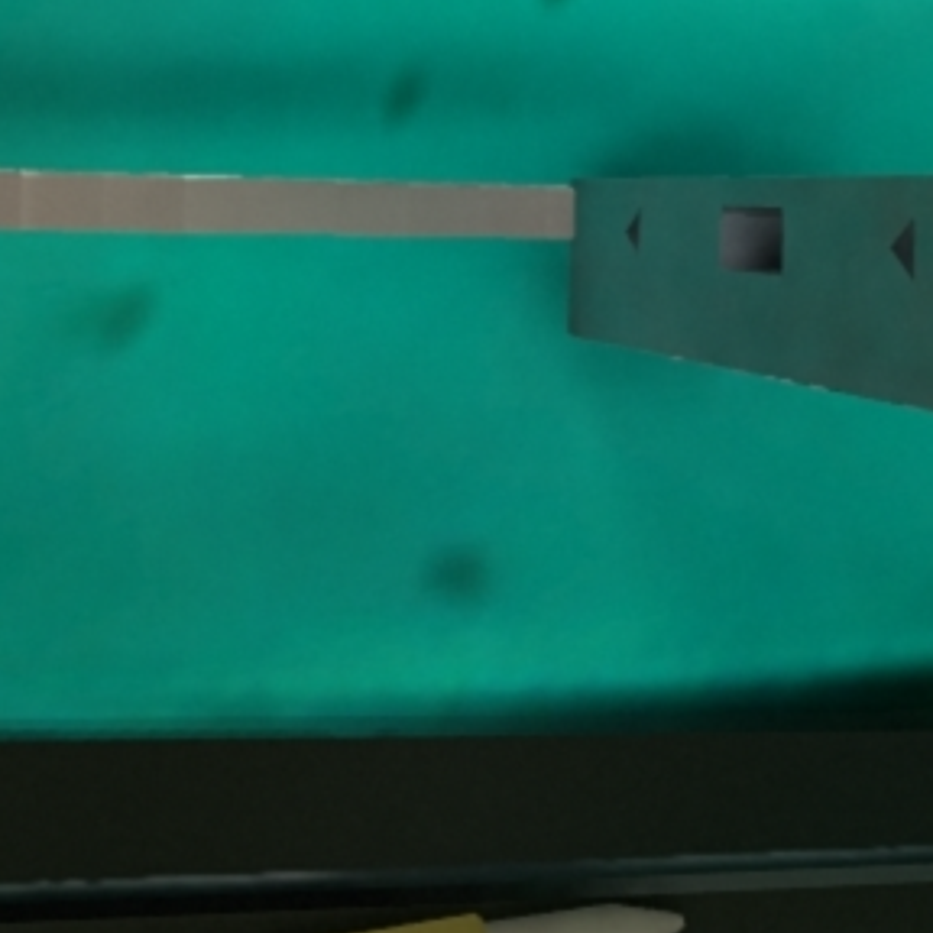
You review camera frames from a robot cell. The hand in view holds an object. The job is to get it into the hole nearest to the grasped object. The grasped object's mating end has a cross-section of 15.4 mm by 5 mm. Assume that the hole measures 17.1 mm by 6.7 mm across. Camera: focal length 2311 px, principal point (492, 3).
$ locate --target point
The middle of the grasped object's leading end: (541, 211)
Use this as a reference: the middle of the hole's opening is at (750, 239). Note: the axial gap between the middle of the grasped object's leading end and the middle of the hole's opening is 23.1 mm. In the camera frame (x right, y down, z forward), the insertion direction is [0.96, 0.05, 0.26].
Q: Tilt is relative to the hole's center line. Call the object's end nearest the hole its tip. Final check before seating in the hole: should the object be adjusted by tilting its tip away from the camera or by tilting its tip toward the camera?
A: It should be adjusted by tilting its tip 13° toward the camera.
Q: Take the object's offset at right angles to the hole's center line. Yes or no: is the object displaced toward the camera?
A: Yes
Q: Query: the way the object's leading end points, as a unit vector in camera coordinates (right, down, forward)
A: [0.88, 0.06, 0.47]
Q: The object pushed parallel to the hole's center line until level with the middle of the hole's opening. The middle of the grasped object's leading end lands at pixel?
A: (760, 216)
